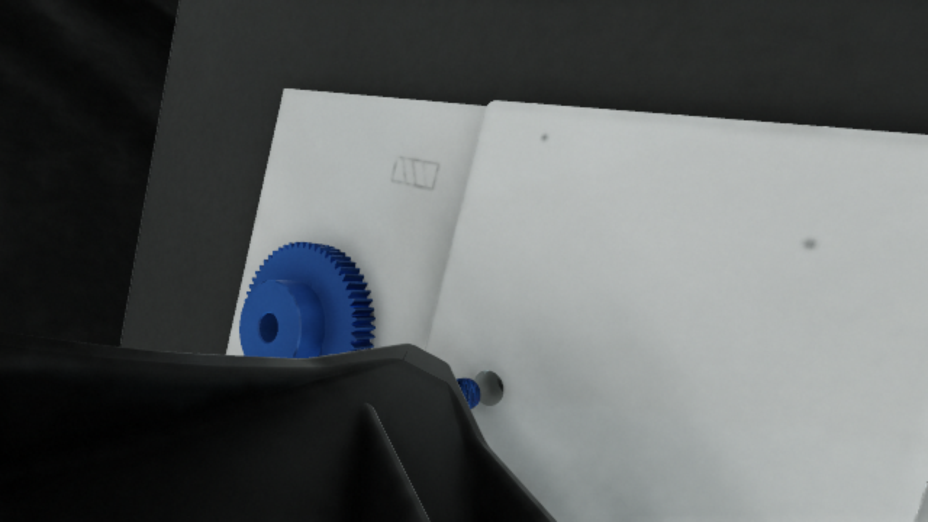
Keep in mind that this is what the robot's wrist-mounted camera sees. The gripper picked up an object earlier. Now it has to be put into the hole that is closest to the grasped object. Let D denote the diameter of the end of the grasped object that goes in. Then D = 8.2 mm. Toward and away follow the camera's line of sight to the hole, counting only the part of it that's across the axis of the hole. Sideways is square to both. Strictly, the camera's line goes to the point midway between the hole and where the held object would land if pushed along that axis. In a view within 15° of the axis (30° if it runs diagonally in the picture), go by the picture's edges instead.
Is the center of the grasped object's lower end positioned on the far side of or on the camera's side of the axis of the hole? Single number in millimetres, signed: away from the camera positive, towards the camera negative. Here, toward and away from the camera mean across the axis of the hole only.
3.6
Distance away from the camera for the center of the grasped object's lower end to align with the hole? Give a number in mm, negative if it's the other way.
-3.6
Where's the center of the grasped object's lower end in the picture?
(466, 393)
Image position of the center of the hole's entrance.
(487, 388)
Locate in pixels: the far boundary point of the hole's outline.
(474, 392)
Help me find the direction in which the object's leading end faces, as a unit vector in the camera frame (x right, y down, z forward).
[0.47, 0.14, 0.87]
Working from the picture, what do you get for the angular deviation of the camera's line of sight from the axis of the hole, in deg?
31°
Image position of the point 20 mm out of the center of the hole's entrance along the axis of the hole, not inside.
(445, 402)
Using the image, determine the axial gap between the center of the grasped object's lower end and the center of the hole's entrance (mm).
5.0 mm
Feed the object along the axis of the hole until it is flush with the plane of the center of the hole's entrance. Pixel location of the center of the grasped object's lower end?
(476, 390)
